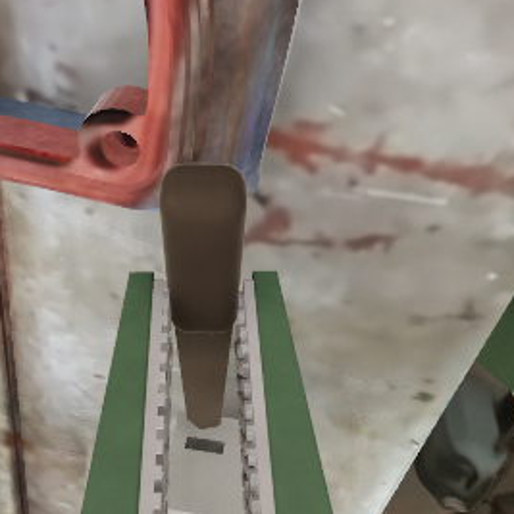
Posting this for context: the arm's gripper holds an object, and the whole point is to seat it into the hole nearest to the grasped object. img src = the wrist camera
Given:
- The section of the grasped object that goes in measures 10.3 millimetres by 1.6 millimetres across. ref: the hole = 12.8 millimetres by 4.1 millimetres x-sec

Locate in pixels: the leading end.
(203, 427)
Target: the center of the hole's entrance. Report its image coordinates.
(204, 445)
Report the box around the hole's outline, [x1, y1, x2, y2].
[184, 436, 224, 454]
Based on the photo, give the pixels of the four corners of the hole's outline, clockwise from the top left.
(187, 436), (224, 442), (222, 454), (184, 448)
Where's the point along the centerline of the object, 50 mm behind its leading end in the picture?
(203, 364)
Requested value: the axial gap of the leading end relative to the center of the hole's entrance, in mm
14.2 mm
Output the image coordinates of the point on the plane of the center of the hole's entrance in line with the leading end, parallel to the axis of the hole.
(204, 444)
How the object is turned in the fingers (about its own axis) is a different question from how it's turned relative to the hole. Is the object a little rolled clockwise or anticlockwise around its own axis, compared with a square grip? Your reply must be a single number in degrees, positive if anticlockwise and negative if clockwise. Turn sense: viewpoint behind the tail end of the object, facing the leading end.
-1.5
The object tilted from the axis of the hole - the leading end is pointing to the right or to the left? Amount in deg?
Left, 1.6°
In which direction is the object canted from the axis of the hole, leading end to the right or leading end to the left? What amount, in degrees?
Left, 1.6°
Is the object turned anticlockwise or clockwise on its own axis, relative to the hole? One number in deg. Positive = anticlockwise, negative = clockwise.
9.2
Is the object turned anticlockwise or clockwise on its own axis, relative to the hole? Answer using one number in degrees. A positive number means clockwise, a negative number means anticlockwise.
-9.2
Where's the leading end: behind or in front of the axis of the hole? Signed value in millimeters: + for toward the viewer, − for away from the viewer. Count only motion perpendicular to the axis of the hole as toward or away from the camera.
-0.4
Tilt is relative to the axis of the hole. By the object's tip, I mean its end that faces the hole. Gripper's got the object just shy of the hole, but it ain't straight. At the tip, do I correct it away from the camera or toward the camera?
Toward
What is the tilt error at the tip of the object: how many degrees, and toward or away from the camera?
4.6° away from the camera
